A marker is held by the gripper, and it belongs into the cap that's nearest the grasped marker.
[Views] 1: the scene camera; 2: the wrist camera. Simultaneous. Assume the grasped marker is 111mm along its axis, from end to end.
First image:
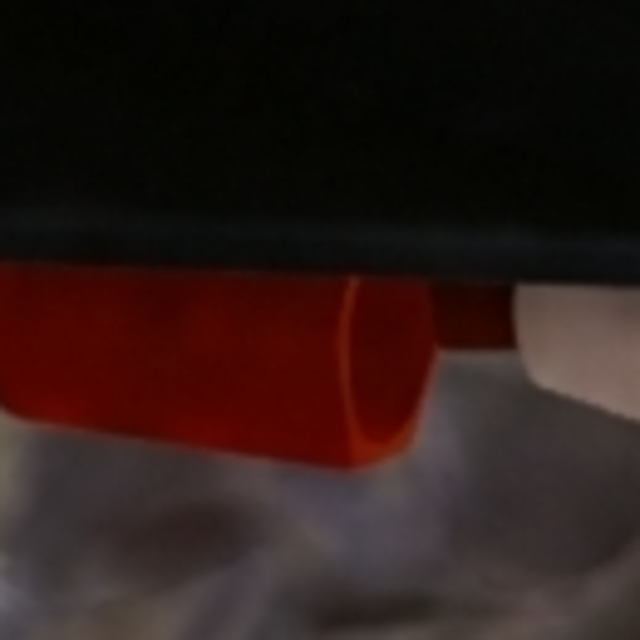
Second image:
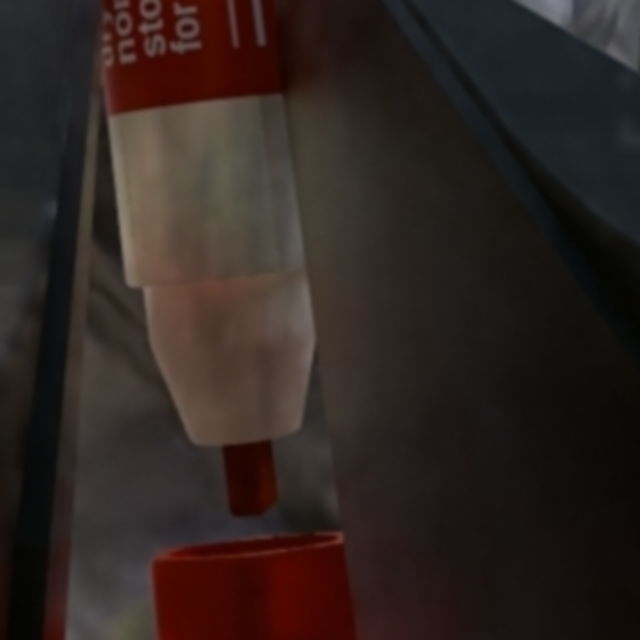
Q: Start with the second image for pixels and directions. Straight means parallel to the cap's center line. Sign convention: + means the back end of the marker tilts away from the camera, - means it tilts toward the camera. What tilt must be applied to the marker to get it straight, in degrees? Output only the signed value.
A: +7
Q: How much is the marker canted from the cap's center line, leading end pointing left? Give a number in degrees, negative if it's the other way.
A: -1
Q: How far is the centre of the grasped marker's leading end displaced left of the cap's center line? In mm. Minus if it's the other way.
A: -0.4
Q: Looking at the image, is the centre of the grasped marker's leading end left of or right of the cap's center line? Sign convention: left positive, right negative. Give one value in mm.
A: -0.4
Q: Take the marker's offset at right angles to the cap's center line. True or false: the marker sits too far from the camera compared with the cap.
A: False
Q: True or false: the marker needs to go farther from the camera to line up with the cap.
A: True
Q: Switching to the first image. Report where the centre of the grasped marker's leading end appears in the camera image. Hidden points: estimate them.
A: (439, 301)
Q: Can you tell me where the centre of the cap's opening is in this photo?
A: (396, 315)
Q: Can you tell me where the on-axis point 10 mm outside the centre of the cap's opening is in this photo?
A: (571, 334)
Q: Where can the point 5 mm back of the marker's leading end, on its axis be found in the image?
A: (526, 300)
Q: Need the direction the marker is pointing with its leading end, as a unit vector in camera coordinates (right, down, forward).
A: [-0.86, -0.09, 0.49]
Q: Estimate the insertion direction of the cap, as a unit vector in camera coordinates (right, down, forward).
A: [-0.89, -0.19, 0.41]
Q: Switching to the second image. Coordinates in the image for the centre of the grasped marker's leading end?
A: (255, 510)
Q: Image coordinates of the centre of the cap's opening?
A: (254, 546)
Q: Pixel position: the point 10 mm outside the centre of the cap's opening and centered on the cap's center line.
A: (241, 418)
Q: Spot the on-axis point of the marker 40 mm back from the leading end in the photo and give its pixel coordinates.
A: (196, 24)
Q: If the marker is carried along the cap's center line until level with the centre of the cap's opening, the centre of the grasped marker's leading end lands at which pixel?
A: (258, 547)
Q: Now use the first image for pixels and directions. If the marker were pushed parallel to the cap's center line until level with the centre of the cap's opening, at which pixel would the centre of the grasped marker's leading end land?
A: (390, 296)
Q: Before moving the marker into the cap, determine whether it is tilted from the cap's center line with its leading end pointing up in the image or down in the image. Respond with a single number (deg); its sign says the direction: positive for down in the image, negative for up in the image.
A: +6
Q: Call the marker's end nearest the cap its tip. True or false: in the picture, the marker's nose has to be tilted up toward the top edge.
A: True
